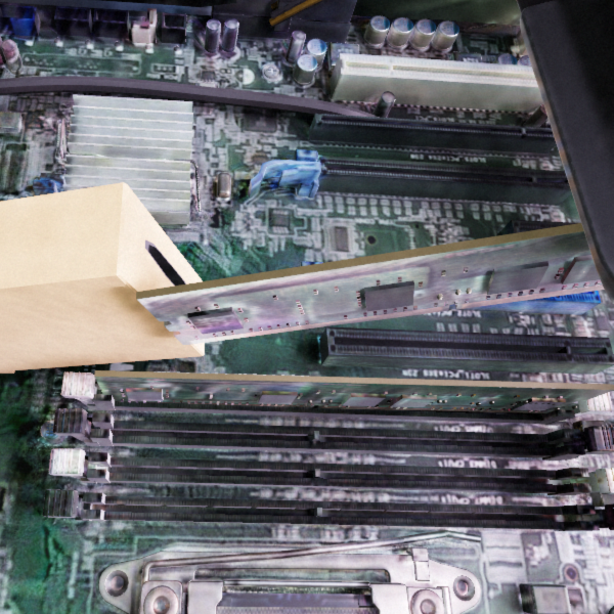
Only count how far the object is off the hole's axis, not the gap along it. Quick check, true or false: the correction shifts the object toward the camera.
False

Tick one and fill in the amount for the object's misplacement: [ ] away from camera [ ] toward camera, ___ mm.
Toward camera, 16 mm

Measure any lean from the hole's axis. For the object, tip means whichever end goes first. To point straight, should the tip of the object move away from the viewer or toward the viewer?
away

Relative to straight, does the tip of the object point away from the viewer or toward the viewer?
toward

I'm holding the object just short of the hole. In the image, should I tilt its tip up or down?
Up

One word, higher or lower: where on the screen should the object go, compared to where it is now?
higher

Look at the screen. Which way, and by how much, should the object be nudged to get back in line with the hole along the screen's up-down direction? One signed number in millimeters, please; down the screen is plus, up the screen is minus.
-10 mm

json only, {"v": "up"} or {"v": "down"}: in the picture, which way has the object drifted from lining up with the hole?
{"v": "down"}
